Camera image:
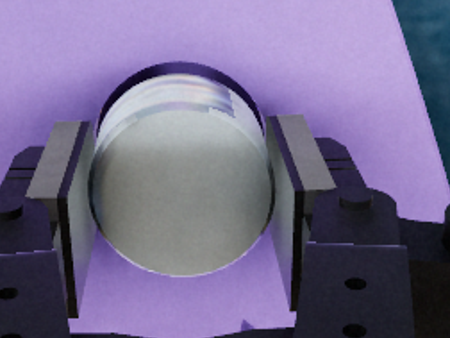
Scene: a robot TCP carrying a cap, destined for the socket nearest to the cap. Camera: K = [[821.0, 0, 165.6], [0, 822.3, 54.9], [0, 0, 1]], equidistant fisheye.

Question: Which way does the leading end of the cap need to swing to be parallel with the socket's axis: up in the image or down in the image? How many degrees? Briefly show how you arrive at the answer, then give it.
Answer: Leading end at (180, 157)
10 mm back along its center line: (181, 178)
If it were straight, that would be at (181, 168)
The difference has a component of 9.8 px down in the image
At about 5.24 px/mm, that's 9.8 / 5.24 = 1.9 mm
Its rear end leans asin(1.9 / 10) = 11° that way, so its leading end points up in the image
Final answer: 11° down
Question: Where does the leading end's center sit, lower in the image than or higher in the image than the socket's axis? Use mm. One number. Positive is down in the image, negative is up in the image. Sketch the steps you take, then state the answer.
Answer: Leading end at (180, 157), socket at (181, 153)
Gap along the axis ≈ 3.8 mm
Pushed straight in, it lands at (180, 153)
Its miss has a component of 0.2 px down in the image
Scale that way ≈ 4.85 px/mm
Offset = 0.2 / 4.85 = 0.0 mm
Final answer: 0.0
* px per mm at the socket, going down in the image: 4.8
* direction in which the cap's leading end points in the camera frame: [0.00, -0.27, 0.96]
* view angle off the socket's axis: 12°
